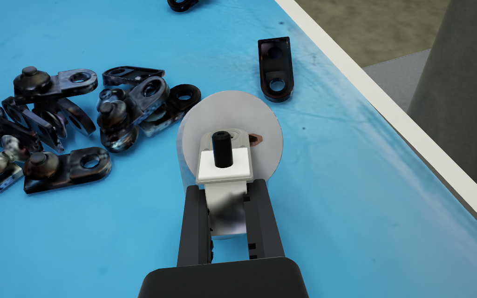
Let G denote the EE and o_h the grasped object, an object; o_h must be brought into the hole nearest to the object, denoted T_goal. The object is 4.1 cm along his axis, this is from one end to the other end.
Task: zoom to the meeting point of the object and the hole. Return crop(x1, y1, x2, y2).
crop(140, 0, 320, 180)
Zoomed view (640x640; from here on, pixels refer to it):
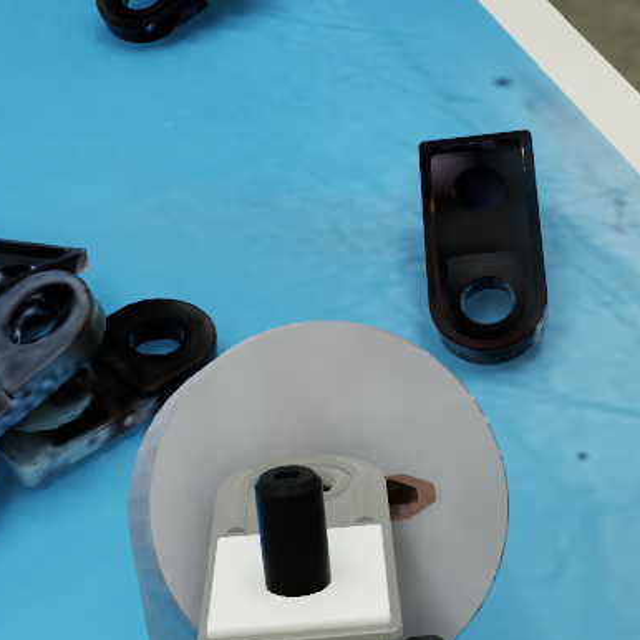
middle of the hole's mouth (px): [333, 506]
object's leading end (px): [301, 459]
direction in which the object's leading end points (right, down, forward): [-0.02, -0.41, 0.91]
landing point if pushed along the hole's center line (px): [300, 459]
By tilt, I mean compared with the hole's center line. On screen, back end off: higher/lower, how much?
Lower, 25°
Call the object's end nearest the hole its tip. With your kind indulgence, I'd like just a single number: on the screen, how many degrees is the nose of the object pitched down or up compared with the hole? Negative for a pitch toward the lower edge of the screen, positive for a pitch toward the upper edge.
+25°
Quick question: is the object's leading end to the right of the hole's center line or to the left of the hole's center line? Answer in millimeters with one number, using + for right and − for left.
-3.6
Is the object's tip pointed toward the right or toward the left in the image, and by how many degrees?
Toward the right, 11°
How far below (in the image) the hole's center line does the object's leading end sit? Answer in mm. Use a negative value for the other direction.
-4.9
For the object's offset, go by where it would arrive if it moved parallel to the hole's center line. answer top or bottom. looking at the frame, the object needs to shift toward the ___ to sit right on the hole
bottom
